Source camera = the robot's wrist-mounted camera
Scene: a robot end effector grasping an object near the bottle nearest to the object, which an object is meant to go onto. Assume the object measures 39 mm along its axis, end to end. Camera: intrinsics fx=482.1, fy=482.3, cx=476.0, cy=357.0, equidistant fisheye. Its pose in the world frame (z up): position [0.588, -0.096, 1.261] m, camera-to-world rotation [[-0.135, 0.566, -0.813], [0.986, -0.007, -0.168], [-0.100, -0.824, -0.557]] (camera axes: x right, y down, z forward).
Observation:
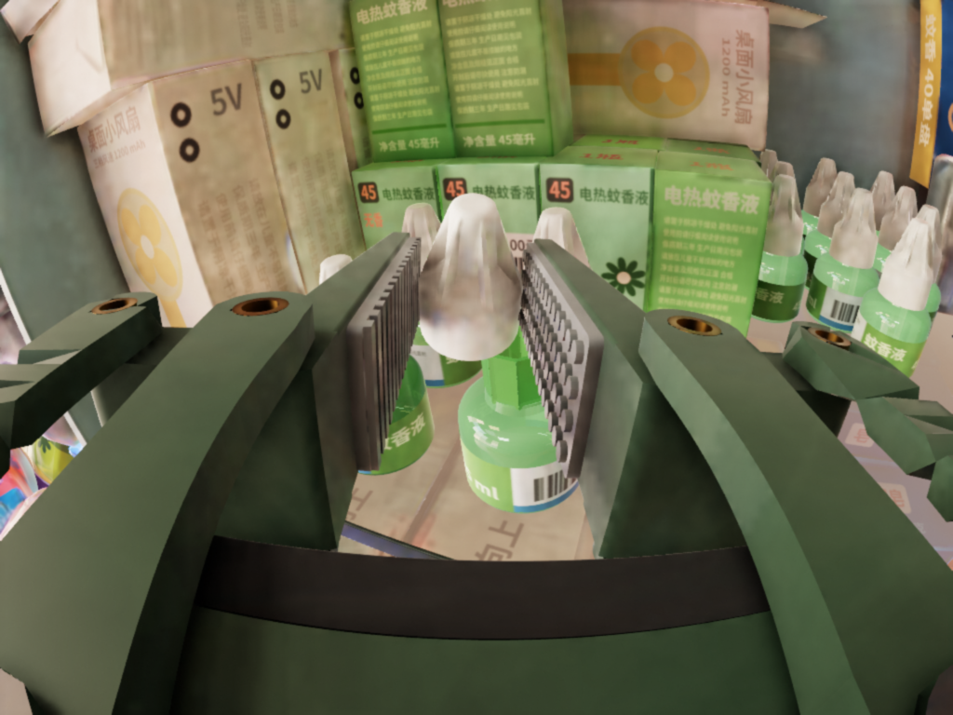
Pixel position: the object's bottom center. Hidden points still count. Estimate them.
(469, 321)

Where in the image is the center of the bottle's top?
(517, 339)

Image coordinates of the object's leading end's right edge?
(518, 320)

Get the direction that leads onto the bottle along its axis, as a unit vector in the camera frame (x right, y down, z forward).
[0.10, 0.82, 0.56]

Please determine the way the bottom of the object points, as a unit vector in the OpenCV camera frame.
[-0.03, 0.60, 0.80]

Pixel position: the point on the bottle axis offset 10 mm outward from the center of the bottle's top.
(515, 308)

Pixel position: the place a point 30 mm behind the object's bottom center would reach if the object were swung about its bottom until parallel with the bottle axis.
(456, 216)

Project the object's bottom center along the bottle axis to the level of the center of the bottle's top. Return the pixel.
(471, 341)

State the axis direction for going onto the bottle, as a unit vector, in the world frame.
[0.00, 0.00, -1.00]

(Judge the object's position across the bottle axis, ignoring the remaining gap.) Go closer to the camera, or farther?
Closer.

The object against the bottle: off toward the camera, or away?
away

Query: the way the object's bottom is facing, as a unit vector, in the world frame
[-0.31, -0.17, -0.93]

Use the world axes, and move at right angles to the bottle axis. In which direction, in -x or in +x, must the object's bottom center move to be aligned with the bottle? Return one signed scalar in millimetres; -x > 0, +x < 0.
0.9

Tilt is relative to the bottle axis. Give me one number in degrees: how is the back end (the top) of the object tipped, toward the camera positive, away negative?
+19.7°

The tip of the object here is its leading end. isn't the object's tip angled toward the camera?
no

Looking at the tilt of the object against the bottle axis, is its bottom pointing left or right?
Left

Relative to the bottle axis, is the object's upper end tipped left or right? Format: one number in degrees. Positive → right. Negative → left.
7.0

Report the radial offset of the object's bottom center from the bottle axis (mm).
12.8 mm
